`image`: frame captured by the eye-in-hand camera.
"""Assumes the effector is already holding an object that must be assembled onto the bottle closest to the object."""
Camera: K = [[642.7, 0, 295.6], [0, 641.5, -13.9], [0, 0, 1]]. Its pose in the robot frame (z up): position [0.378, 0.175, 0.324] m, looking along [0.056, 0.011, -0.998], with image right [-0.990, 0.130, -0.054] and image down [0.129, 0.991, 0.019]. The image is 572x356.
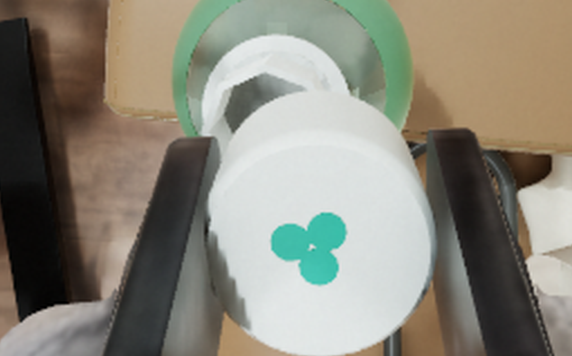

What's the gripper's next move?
Swing the object's tail end 6° toward the top of the picture, pivoting on its leading end. Shift the object 10.0 mm left and 3.3 mm toward the top of the picture. Then push it straight on.
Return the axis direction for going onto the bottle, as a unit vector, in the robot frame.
[0.00, 0.00, -1.00]
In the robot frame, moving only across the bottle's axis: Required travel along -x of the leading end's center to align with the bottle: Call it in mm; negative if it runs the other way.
-9.5
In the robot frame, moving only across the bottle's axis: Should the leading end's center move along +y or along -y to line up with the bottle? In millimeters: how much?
-y, 4.6 mm
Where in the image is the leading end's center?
(317, 186)
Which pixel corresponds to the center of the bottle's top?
(266, 130)
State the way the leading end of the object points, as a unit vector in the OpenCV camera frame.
[0.03, -0.12, 0.99]
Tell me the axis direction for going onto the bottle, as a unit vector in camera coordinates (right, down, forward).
[0.05, -0.02, 1.00]
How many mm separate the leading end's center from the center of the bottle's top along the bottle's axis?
Hard to tell from nearly end-on: roughly 16 to 29 mm. A side view would help.
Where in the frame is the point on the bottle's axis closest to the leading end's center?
(252, 163)
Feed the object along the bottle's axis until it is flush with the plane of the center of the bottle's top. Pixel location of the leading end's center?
(320, 148)
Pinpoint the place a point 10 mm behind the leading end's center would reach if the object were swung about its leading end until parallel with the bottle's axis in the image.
(316, 210)
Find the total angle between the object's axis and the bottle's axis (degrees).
6°
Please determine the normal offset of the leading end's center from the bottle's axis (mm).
10.5 mm
